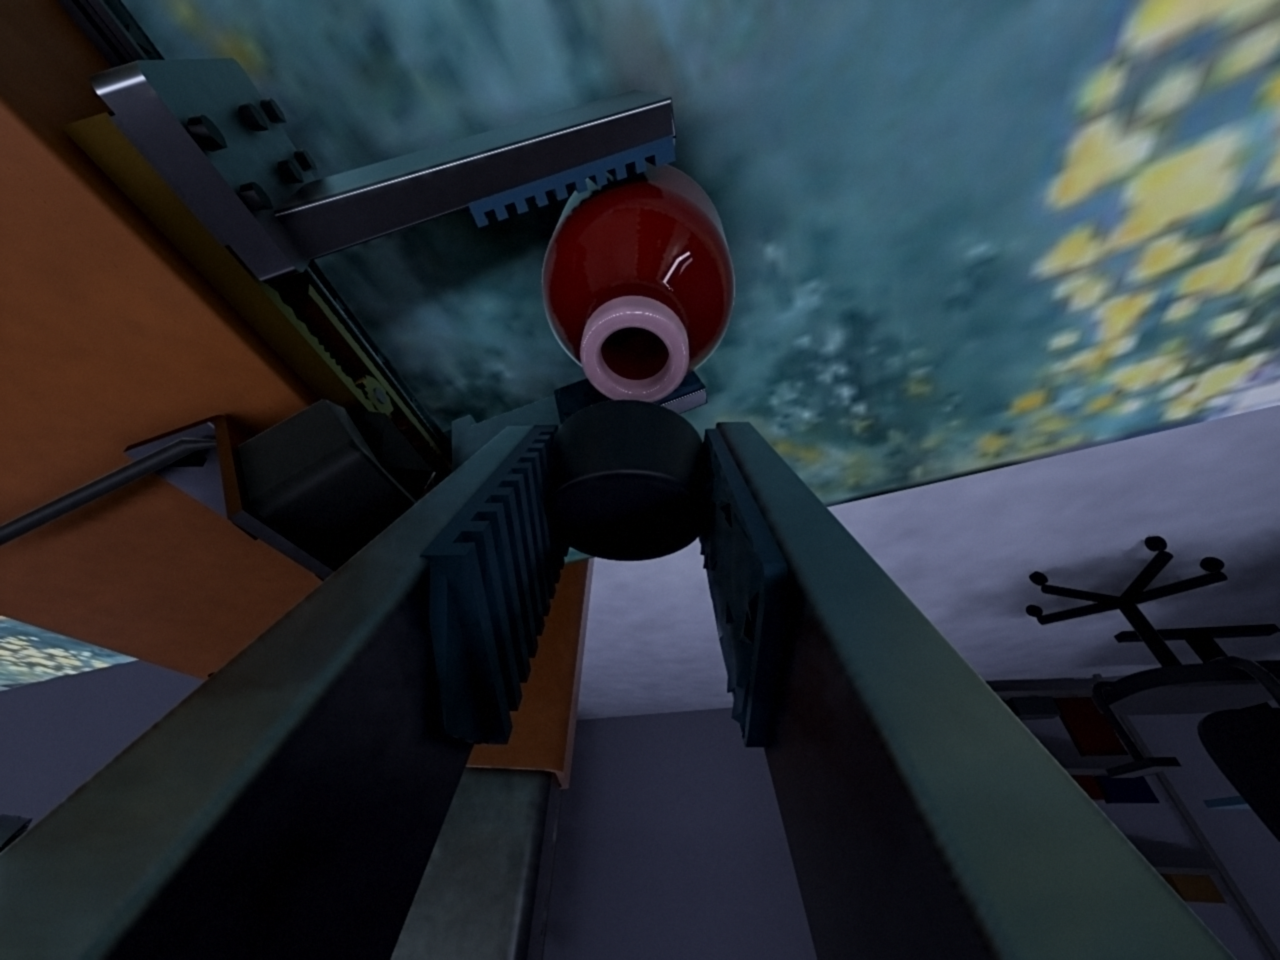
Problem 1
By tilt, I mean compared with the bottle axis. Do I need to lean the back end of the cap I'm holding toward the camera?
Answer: Yes.

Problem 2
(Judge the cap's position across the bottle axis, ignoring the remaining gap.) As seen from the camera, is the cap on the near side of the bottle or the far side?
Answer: far
